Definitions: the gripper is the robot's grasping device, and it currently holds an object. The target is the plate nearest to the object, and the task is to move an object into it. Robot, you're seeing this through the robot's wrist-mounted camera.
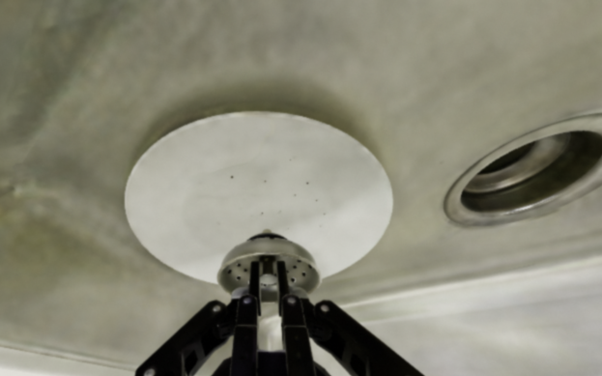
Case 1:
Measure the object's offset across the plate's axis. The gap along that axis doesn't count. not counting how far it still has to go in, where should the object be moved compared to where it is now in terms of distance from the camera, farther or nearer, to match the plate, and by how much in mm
farther, 11 mm
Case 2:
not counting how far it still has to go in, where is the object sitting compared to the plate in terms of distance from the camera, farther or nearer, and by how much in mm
nearer, 11 mm
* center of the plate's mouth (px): (257, 235)
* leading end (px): (266, 230)
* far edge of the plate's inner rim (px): (258, 286)
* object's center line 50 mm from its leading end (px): (268, 280)
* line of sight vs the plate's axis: 53 degrees
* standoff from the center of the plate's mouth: 2 mm
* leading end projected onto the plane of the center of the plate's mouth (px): (266, 228)
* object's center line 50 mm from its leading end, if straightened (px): (267, 281)
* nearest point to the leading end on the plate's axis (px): (257, 237)
